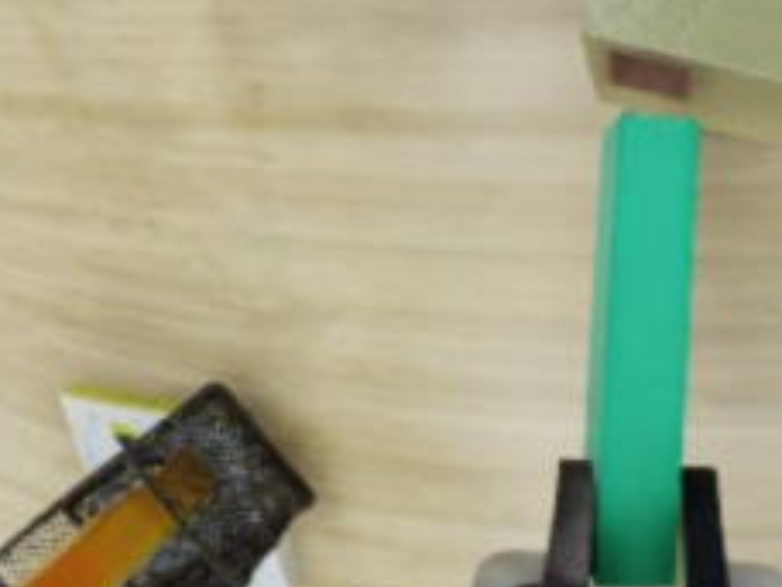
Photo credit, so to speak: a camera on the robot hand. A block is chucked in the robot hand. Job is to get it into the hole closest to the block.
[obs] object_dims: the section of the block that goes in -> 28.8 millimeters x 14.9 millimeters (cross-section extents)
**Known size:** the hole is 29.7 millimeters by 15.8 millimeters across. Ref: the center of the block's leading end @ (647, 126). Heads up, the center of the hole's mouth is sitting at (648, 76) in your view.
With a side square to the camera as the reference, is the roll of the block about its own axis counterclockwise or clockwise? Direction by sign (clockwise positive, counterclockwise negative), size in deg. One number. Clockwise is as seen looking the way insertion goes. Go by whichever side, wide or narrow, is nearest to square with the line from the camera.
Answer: 9

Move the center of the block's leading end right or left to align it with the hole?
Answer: Left

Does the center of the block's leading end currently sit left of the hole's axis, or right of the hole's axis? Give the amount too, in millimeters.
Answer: Right, 2.3 mm

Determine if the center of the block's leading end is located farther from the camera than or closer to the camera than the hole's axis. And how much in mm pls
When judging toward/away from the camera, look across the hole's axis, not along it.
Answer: Hard to tell from this view: somewhere between 11.0 mm closer and 3.0 mm farther. I'd look again from closer, or from another side.

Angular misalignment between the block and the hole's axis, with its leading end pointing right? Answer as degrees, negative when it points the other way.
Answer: -10

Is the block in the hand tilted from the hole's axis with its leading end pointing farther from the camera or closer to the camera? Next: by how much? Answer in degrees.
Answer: 0°

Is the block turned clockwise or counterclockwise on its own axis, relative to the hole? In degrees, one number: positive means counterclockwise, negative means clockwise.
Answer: -9

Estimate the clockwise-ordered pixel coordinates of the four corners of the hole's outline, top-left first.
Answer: (607, 48), (690, 69), (682, 99), (612, 82)

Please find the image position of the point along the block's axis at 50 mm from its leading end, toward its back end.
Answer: (632, 377)

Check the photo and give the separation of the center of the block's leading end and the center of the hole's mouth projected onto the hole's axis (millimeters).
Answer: 10.1 mm

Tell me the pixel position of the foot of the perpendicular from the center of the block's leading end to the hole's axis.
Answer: (636, 124)

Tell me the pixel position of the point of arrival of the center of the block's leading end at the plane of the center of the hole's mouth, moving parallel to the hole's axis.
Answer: (659, 78)

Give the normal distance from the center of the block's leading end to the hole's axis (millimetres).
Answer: 2.4 mm
